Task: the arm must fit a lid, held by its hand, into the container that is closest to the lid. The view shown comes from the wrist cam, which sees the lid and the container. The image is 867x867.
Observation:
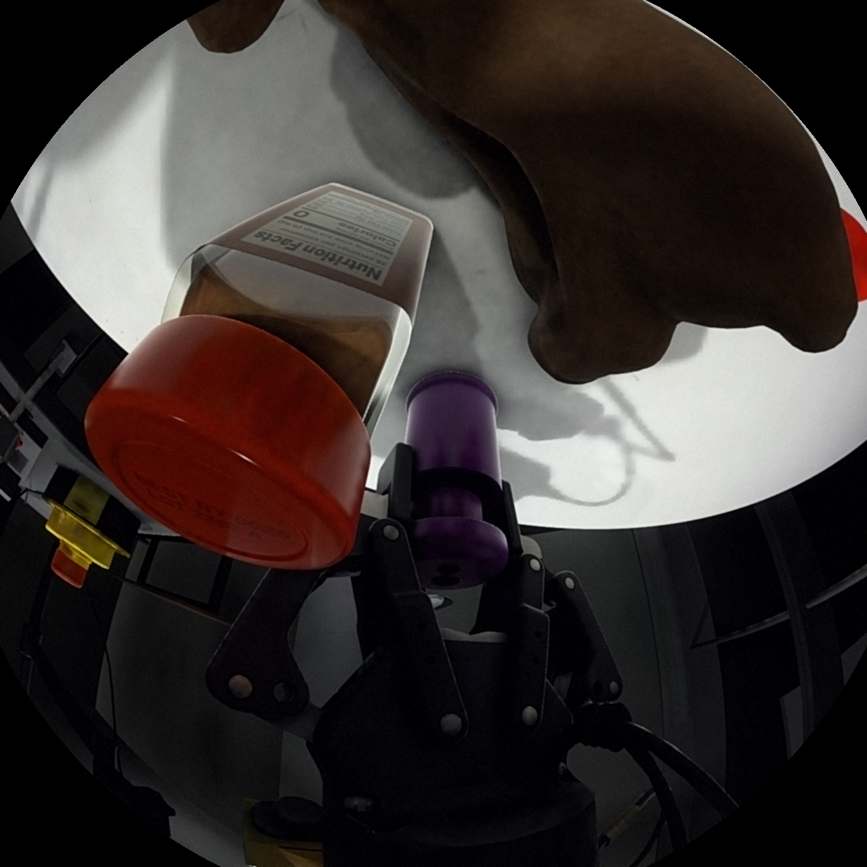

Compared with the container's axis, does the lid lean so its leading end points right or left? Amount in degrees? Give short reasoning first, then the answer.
Leading end at [445, 507]
30 mm back along its center line: [446, 576]
If it were straight, that would be at [443, 577]
The difference has a component of 3.3 px right
At about 2.75 px/mm, that's 3.3 / 2.75 = 1.2 mm
Its tail end leans asin(1.2 / 30) = 2° that way, so its leading end points left
So: left, 2 deg
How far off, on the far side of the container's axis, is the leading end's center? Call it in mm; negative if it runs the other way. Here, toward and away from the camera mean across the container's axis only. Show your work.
Leading end at [445, 507], container at [450, 497]
Gap along the axis ≈ 3.7 mm
Pushed straight in, it lands at [446, 499]
Its miss has a component of 2.7 px away from the camera
Scale that way ≈ 1.21 px/mm
Offset = 2.7 / 1.21 = 2.2 mm
So: 2.2
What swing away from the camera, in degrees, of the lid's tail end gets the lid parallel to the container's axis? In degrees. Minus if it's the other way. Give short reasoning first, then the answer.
Leading end at [445, 507]
30 mm back along its center line: [446, 576]
If it were straight, that would be at [443, 577]
The difference has a component of 1.4 px towards the camera
At about 0.76 px/mm, that's 1.4 / 0.76 = 1.8 mm
Its tail end leans asin(1.8 / 30) = 3° that way, so its leading end points away from the camera
So: 3
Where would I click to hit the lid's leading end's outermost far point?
[445, 524]
